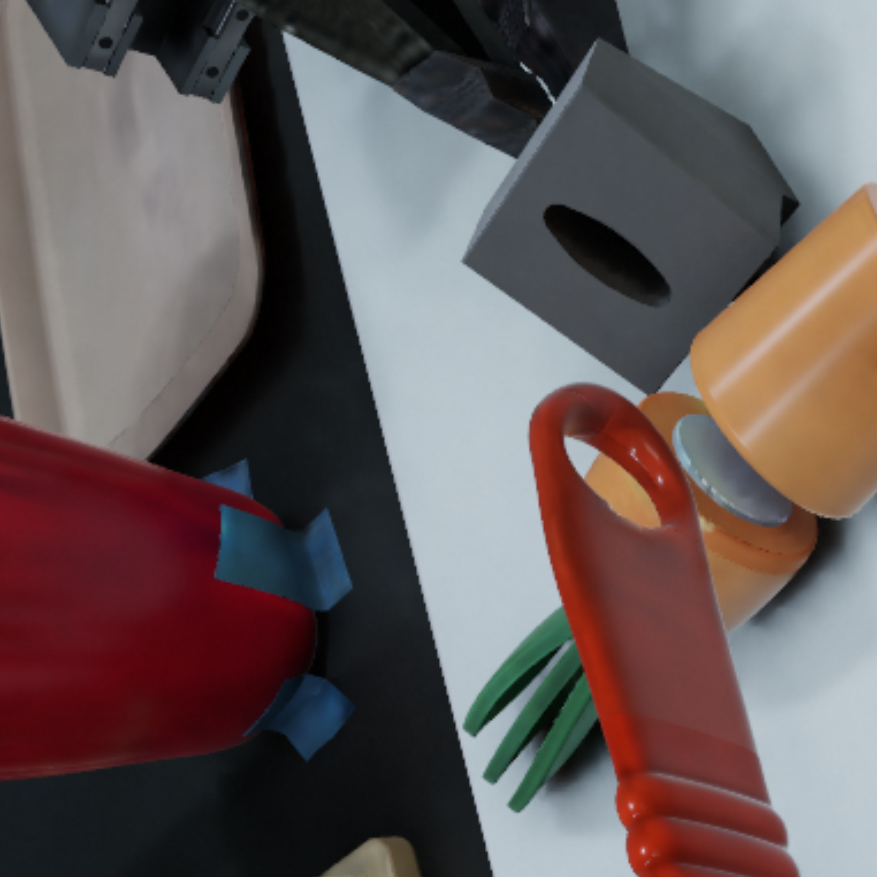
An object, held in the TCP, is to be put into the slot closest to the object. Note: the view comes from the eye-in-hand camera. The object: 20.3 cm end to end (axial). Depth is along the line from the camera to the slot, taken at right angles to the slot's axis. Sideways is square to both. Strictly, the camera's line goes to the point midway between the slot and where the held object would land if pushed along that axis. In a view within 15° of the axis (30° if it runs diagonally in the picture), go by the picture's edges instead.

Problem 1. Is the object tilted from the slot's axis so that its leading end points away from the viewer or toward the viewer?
toward

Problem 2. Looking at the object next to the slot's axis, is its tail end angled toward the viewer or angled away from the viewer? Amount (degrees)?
away, 5 degrees

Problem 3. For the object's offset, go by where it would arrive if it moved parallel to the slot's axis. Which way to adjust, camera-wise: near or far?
Far.

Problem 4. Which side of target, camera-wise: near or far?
Near.
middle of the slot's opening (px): [608, 257]
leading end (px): [588, 401]
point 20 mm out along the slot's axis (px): [593, 313]

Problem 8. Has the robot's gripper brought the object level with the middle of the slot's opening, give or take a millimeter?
no
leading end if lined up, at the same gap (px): [549, 483]
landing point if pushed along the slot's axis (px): [641, 184]
